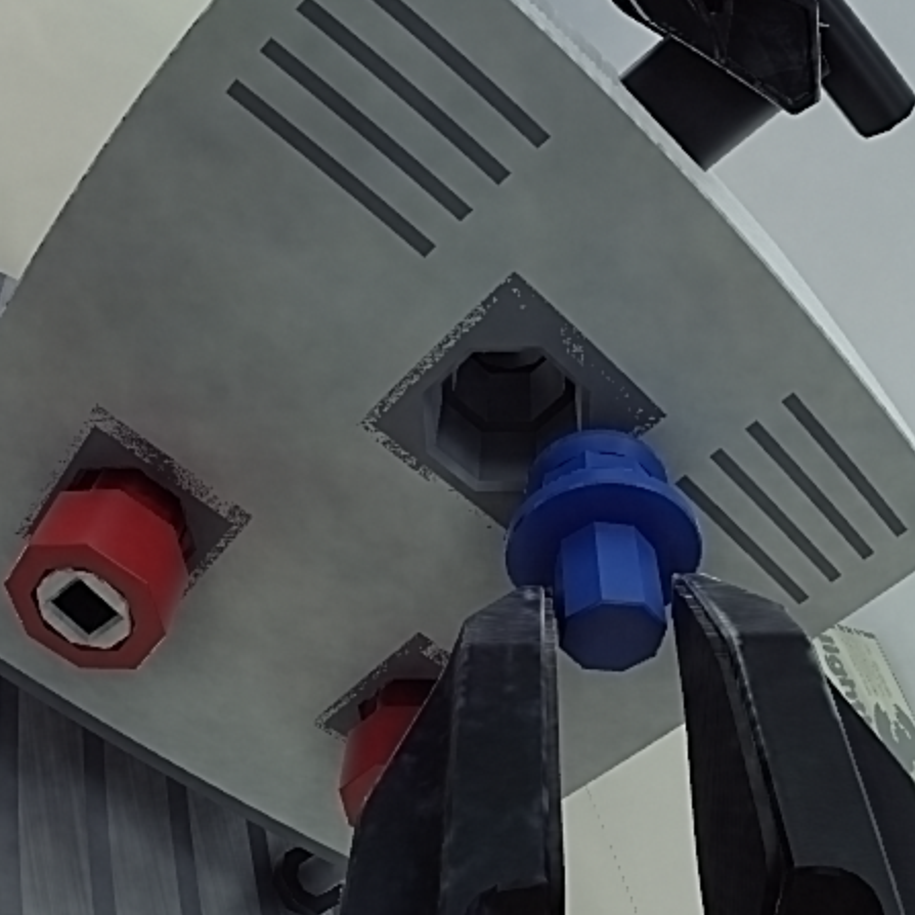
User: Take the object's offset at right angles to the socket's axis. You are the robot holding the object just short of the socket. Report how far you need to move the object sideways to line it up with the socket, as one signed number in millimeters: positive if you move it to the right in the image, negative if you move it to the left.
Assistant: -11 mm
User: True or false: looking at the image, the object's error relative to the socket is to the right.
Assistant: True
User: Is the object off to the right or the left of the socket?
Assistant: It's off to the right.
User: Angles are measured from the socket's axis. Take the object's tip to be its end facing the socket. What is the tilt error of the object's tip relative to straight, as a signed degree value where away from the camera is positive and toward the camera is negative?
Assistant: -5.0°
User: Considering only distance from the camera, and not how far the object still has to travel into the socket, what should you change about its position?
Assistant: Move it closer to the camera
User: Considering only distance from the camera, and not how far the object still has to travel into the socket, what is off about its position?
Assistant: It is too far from the camera
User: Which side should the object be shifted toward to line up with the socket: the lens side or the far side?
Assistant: the lens side
